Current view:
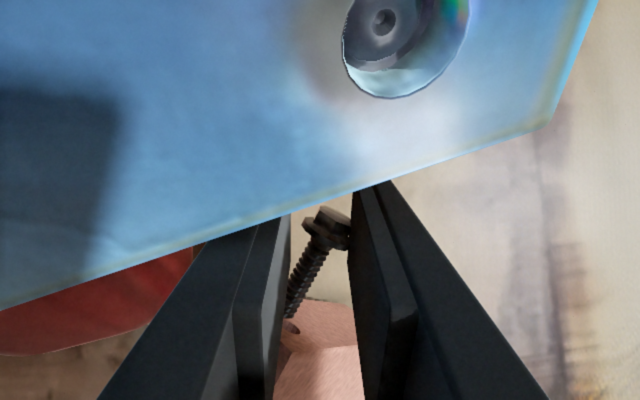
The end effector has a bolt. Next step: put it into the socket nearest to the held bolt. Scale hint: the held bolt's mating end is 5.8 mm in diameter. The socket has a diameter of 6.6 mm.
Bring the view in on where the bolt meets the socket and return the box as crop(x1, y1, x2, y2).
crop(200, 190, 380, 370)
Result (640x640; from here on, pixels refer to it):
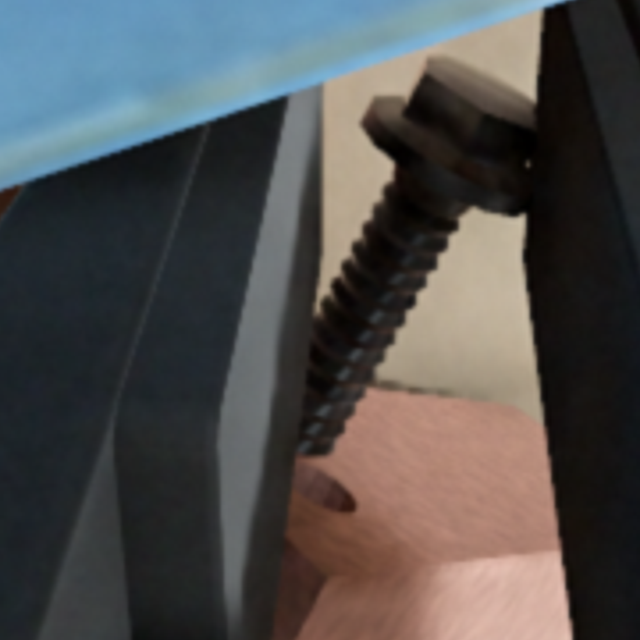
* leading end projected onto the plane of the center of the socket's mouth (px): (274, 472)
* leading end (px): (293, 437)
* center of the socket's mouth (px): (316, 485)
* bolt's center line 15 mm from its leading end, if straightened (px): (398, 243)
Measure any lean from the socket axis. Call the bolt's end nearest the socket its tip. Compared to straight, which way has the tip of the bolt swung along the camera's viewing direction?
Away from the camera
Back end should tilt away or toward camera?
away
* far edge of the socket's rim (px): (323, 471)
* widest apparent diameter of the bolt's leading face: 84 px
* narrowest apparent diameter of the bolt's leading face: 44 px
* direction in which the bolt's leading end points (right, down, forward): [-0.46, 0.86, 0.19]
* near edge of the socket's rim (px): (309, 500)
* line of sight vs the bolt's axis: 60°
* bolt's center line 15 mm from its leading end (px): (394, 255)
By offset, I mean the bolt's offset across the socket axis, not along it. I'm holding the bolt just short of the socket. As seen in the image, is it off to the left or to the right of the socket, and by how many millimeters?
To the left, 3.0 mm
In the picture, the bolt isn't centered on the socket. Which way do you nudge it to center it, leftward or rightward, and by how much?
Rightward, 3.0 mm
